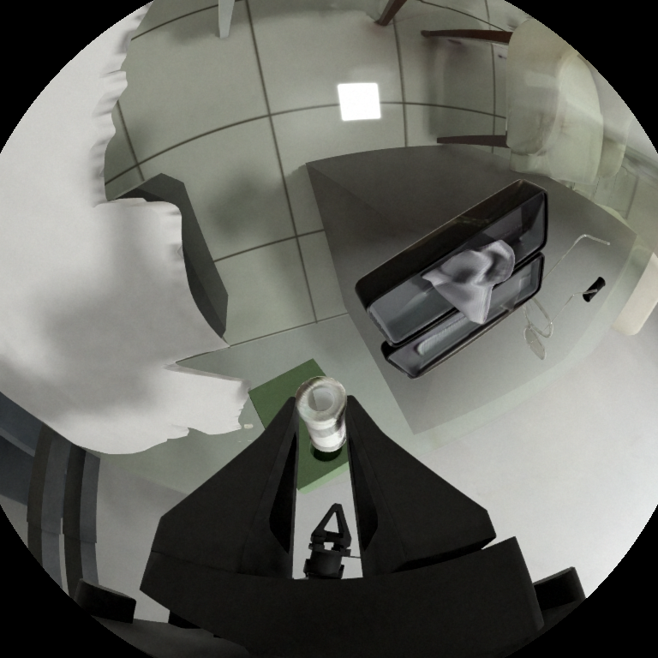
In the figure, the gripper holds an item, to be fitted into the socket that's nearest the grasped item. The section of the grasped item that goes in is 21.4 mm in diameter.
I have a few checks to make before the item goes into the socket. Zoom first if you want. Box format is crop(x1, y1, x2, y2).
crop(230, 340, 390, 500)
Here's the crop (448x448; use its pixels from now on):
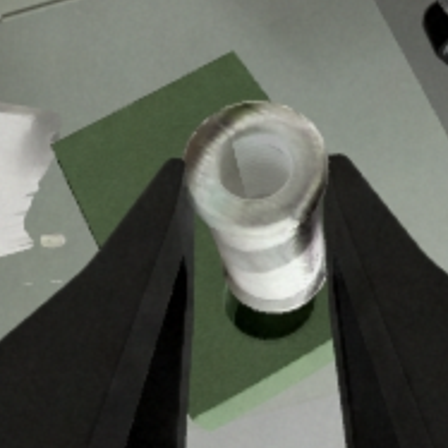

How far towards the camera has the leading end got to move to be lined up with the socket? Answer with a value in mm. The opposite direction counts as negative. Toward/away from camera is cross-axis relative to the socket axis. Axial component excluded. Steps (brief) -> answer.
Leading end at (275, 263), socket at (269, 296)
Gap along the axis ≈ 36.8 mm
Pushed straight in, it lands at (288, 312)
Its miss has a component of 20.8 px nearer to the camera
Scale that way ≈ 3.69 px/mm
Offset = 20.8 / 3.69 = 5.6 mm
Answer: -5.6

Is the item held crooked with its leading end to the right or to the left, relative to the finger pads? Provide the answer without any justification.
right

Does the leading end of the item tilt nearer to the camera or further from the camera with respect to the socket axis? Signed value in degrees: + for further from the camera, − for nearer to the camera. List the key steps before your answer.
Leading end at (275, 263)
30 mm back along its center line: (262, 212)
If it were straight, that would be at (259, 202)
The difference has a component of 9.9 px nearer to the camera
At about 5.32 px/mm, that's 9.9 / 5.32 = 1.9 mm
Its back end leans asin(1.9 / 30) = 4° that way, so its leading end points further from the camera
Answer: 4

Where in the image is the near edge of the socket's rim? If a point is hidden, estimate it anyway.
(281, 338)

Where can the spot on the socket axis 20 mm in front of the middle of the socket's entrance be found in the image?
(260, 270)

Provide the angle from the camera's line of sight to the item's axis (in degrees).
17°
